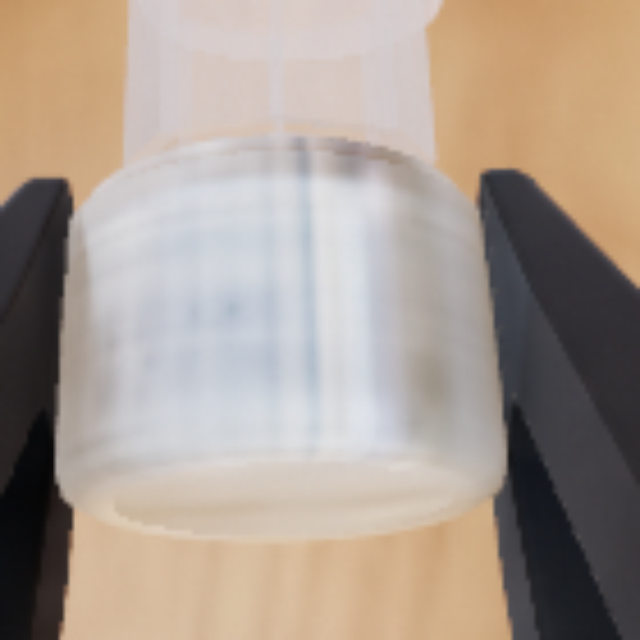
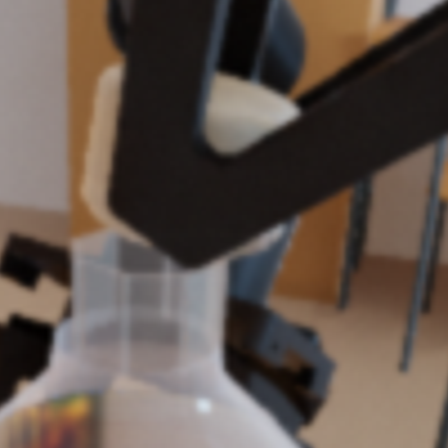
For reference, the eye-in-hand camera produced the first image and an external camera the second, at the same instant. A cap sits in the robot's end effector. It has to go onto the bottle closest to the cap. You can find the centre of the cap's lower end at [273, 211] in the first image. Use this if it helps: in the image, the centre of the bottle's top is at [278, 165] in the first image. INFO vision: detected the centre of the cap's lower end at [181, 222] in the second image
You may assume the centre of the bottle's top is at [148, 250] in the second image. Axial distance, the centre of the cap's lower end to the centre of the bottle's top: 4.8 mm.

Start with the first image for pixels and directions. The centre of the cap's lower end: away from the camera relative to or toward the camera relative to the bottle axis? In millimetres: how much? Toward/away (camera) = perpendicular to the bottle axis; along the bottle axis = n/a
Toward, 4.8 mm

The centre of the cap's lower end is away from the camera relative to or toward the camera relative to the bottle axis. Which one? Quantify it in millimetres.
Toward, 4.8 mm

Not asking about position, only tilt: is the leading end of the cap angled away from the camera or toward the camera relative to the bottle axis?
Away
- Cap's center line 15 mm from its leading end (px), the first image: [280, 431]
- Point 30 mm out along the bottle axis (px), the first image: [287, 613]
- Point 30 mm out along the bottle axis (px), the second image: [153, 36]
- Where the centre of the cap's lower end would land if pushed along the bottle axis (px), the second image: [180, 253]
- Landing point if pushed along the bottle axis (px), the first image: [272, 147]
